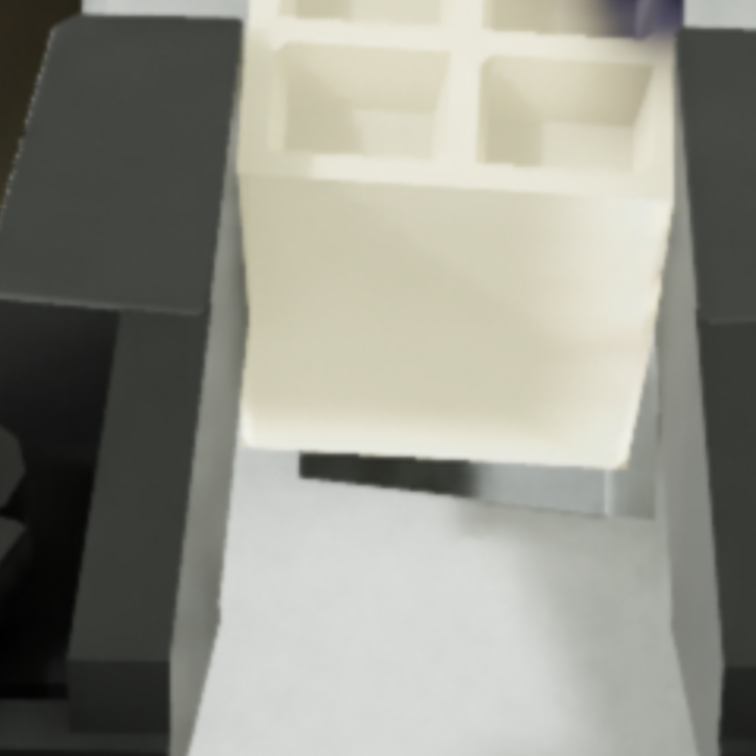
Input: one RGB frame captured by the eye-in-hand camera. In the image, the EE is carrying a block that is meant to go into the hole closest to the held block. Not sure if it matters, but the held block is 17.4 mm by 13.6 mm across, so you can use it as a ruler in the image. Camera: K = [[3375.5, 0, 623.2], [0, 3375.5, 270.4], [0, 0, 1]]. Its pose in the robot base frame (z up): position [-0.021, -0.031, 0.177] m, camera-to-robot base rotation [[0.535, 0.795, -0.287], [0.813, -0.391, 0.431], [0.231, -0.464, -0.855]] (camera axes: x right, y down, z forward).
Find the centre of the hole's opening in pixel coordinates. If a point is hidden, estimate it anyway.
(484, 371)
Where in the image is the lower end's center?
(441, 325)
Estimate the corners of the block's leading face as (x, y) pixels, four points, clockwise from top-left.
(262, 186), (632, 209), (627, 469), (240, 447)
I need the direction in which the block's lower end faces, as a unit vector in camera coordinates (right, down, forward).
[-0.09, 0.49, 0.87]
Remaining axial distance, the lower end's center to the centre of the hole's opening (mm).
13.8 mm
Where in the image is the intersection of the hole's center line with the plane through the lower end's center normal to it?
(542, 242)
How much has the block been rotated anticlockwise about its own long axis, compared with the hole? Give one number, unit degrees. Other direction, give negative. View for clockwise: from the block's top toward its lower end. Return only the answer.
0.1
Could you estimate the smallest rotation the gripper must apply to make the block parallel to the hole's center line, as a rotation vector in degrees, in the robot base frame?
[-6, 5, 0]
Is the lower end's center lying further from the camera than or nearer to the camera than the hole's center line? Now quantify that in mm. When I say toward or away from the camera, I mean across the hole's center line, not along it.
6.2 mm nearer
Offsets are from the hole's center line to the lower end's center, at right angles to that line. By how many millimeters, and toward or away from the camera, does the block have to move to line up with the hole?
6.2 mm away from the camera.
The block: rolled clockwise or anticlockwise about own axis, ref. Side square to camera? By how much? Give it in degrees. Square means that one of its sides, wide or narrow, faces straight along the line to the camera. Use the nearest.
1.8° anticlockwise
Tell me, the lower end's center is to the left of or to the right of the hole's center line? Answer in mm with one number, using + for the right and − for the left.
-2.8
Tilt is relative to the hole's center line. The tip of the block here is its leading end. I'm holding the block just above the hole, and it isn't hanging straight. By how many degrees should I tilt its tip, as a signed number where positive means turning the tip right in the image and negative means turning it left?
-8.1°
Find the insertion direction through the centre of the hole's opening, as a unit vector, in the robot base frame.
[0.00, 0.00, -1.00]
